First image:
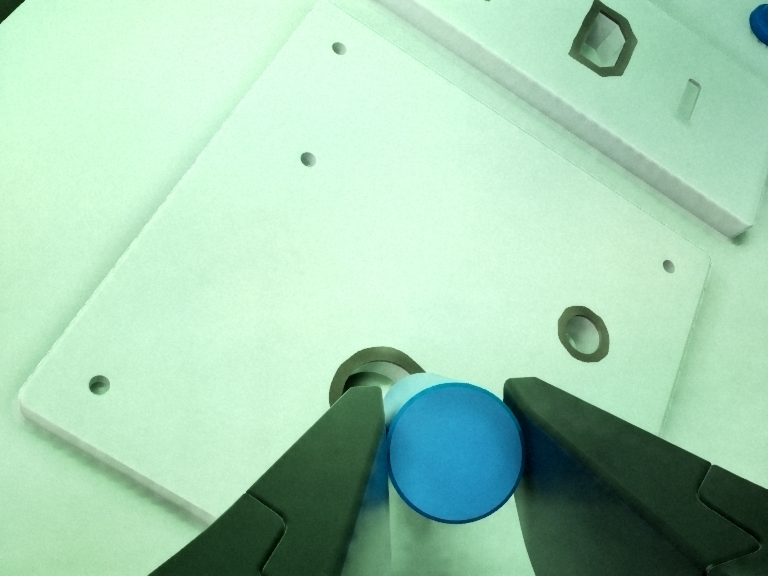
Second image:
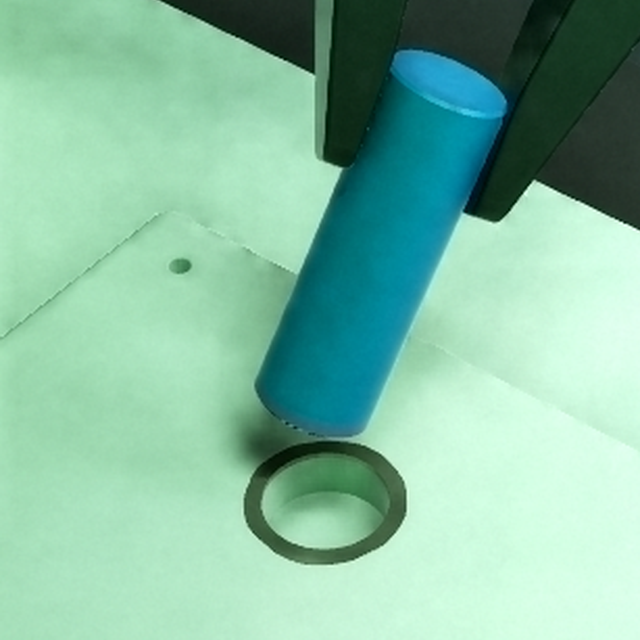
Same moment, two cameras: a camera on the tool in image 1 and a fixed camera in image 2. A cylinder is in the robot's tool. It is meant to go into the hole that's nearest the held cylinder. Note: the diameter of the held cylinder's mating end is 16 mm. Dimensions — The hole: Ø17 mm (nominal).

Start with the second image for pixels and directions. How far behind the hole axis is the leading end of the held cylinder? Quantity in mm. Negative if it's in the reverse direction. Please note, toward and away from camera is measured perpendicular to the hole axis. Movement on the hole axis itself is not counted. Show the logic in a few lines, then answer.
The second image: leading end at (311, 404), hole at (326, 499)
The first image: leading end at (425, 419), hole at (385, 404)
Let g be the gap along the axis, d the offset away from the second image's camera, and s the offset to the right in the second image
s ≈ -1.6 mm
In the second image it looks 12.6 mm out along the axis: 0.66 g + 0.75 d = 12.6
In the first image it looks 6.1 mm across the axis (down is positive): 0.9 d - 0.43 s = 6.1
Solving: g = 12.3 mm, d = 6.0 mm
Final answer: 6.0
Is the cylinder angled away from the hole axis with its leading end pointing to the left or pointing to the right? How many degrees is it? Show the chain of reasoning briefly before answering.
Leading end at (311, 404)
30 mm back along its center line: (393, 213)
If it were straight, that would be at (306, 235)
The difference has a component of 88.4 px to the right
At about 8.08 px/mm, that's 88.4 / 8.08 = 10.9 mm
Its tail end leans asin(10.9 / 30) = 21° that way, so its leading end points to the left
Final answer: Left, 21°
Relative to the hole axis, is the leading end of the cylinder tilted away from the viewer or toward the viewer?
Toward
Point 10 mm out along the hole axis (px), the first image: (404, 390)
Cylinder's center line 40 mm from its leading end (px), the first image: (447, 442)
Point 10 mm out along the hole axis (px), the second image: (324, 449)
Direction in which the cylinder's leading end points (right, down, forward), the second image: [-0.41, 0.82, 0.40]
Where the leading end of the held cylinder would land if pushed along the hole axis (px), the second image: (312, 467)
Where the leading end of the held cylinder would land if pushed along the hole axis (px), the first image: (399, 434)
